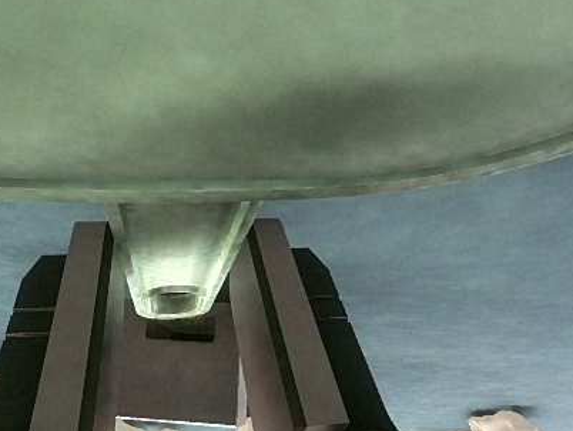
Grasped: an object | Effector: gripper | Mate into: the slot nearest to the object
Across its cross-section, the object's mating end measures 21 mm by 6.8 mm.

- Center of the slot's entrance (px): (180, 327)
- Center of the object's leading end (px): (172, 308)
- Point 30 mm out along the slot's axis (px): (159, 307)
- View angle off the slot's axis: 14°
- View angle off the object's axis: 13°
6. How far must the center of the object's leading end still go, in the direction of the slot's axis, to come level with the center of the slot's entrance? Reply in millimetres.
Unclear when looking along the axis: about 9 to 24 mm. A look from the side would settle it.
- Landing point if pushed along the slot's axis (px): (180, 316)
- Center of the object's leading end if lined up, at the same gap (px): (172, 320)
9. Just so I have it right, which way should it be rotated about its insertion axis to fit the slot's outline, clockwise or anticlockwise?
Clockwise
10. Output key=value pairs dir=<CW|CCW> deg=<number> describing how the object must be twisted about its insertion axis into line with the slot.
dir=CW deg=8
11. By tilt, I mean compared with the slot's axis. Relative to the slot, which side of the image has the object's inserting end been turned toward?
Left
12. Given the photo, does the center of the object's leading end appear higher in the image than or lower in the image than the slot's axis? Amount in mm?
Higher, 3.5 mm
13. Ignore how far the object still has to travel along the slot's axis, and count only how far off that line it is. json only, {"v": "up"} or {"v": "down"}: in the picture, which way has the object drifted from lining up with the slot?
{"v": "up"}
